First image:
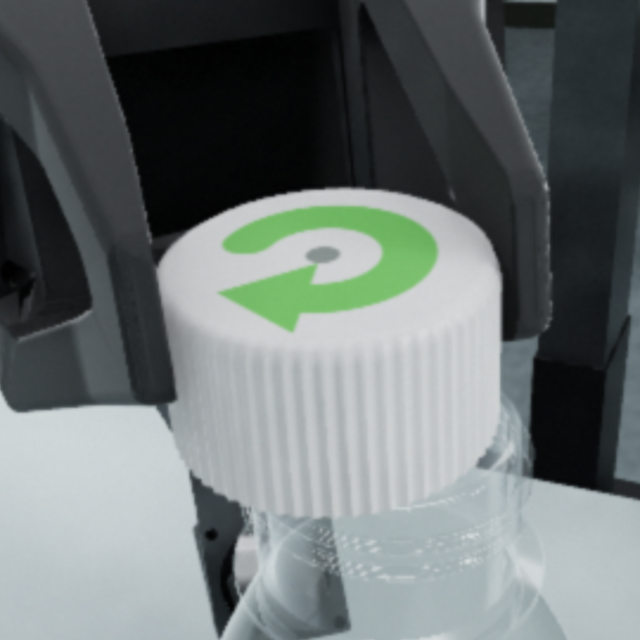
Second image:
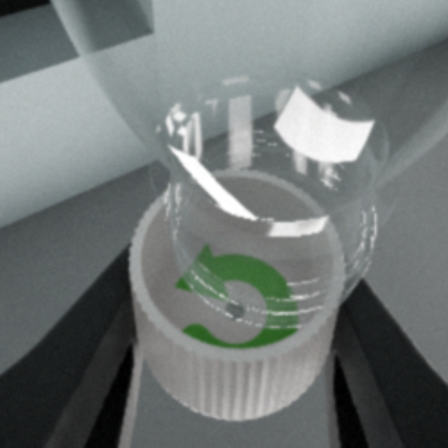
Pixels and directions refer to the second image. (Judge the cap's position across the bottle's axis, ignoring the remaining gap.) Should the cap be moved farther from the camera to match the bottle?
Yes
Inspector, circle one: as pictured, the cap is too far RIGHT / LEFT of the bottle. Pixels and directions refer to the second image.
Left
